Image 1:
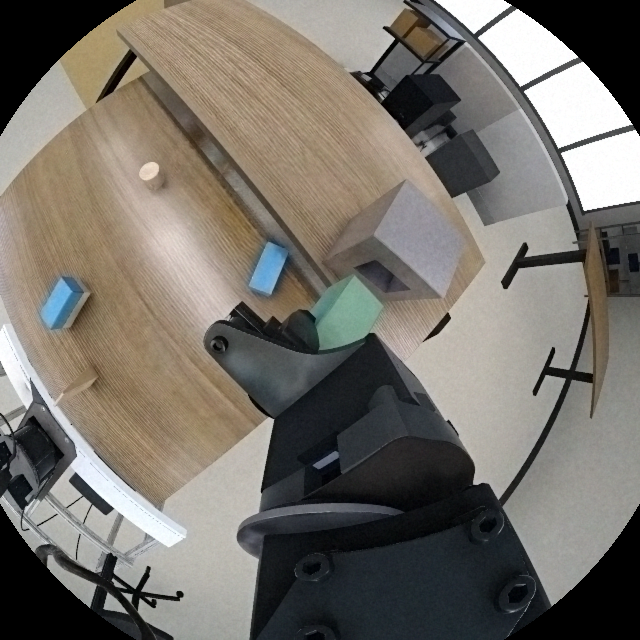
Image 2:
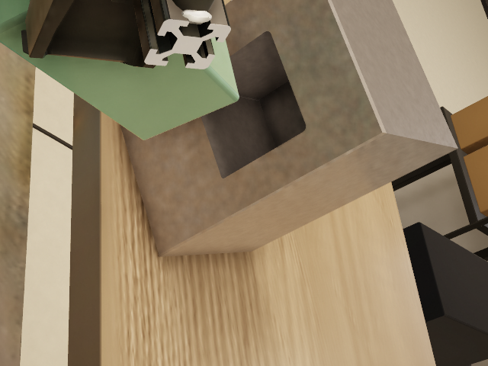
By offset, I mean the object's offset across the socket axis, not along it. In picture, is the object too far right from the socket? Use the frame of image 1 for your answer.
No
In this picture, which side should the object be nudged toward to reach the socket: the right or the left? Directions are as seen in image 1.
It should be nudged toward the right.
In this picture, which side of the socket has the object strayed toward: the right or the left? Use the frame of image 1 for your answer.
It has strayed toward the left.
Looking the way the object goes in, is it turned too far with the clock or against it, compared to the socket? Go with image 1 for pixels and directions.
With it
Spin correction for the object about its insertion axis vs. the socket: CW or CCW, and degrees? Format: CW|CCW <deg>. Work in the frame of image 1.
CCW 1.7
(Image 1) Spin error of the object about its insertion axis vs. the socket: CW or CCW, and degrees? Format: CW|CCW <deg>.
CW 1.7
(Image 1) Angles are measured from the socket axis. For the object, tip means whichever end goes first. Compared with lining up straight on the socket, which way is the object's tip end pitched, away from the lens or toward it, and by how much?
Away from the lens, 19.4°
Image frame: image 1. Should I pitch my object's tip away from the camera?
No.
